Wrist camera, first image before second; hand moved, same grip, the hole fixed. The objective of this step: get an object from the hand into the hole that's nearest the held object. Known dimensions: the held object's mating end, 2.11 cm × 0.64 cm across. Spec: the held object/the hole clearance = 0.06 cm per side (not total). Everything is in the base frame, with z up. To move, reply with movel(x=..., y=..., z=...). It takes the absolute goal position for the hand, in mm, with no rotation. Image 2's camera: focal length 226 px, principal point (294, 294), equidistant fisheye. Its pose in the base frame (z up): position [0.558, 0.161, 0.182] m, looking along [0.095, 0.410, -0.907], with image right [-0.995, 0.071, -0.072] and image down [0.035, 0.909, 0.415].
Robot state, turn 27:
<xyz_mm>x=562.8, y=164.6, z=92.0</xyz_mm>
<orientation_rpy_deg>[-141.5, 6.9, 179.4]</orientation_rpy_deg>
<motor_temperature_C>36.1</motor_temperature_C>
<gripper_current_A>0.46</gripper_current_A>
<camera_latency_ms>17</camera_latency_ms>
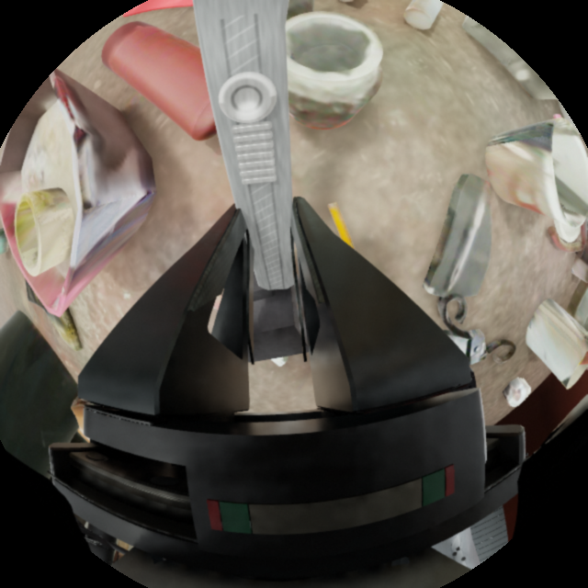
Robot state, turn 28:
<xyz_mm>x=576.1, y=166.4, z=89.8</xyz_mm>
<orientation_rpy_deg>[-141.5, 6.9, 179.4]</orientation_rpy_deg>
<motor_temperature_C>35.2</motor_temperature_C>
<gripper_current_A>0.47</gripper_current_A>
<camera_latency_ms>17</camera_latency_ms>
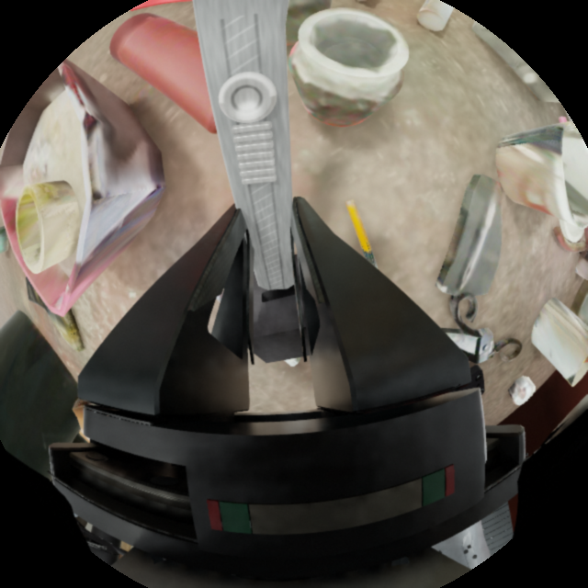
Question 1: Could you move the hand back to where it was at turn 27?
movel(x=562.8, y=164.6, z=92.0)
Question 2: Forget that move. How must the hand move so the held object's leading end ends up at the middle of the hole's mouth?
movel(x=575.4, y=170.7, z=90.9)
